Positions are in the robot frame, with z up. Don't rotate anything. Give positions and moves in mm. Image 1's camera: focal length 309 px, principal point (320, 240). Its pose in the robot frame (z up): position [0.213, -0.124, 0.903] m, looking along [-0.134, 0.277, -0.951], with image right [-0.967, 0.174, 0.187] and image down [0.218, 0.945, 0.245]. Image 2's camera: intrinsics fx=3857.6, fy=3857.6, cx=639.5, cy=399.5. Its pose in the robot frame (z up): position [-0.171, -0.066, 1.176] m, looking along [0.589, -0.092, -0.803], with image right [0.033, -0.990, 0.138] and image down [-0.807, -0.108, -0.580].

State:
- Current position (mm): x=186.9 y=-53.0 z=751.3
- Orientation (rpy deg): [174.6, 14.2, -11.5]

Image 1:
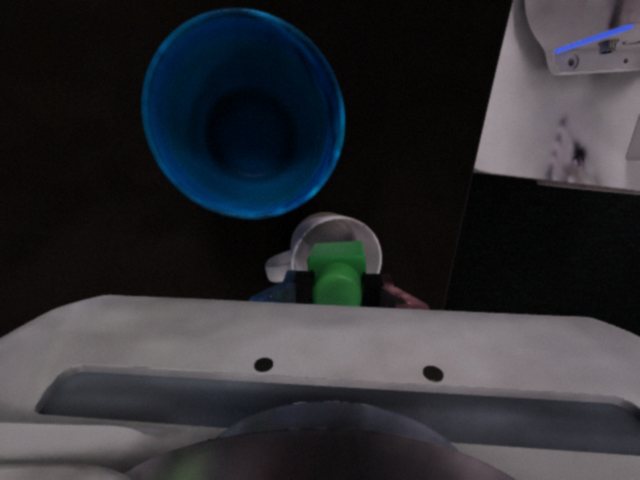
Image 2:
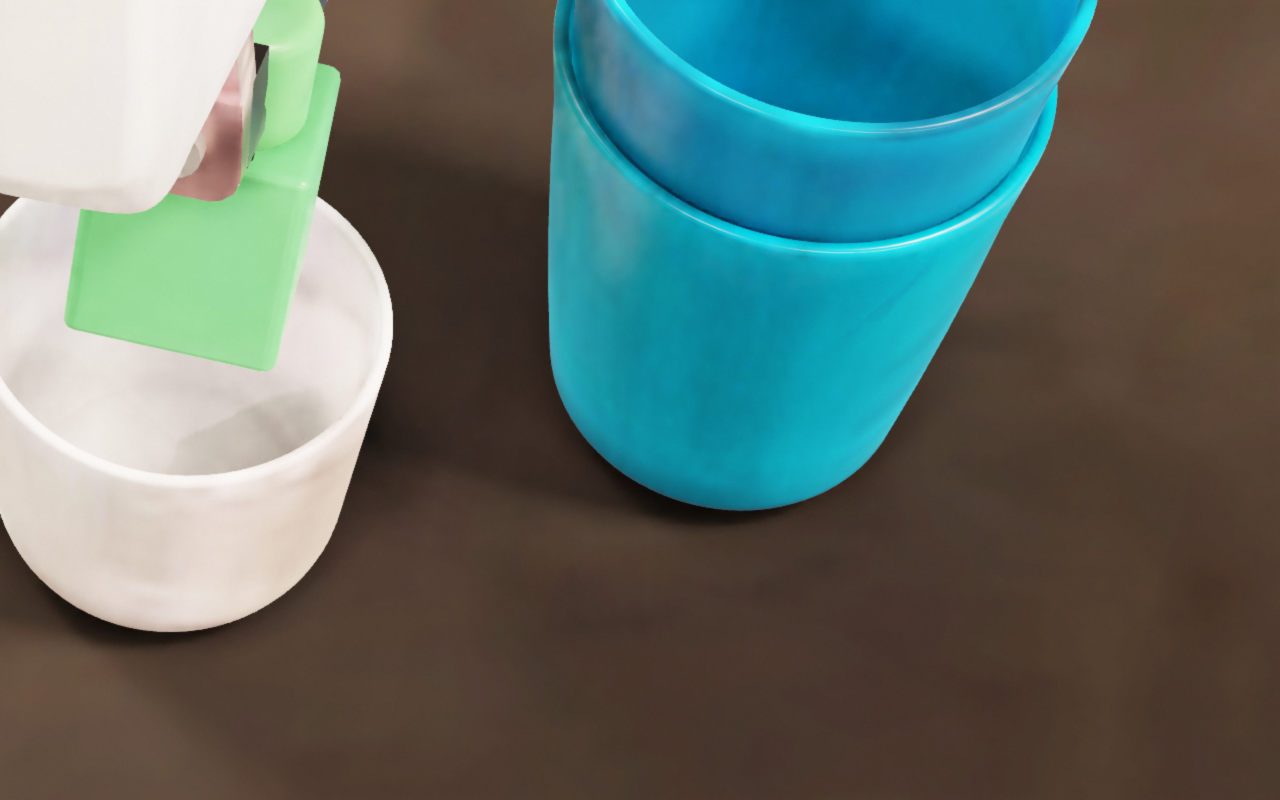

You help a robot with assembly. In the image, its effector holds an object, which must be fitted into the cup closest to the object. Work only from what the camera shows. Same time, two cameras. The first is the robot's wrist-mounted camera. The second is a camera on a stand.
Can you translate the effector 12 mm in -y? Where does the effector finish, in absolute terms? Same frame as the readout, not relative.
x=186.9 y=-65.0 z=751.3
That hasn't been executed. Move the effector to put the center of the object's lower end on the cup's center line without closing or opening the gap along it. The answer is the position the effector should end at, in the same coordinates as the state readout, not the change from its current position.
x=187.1 y=-52.7 z=751.3
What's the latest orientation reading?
[174.6, 14.2, -11.5]
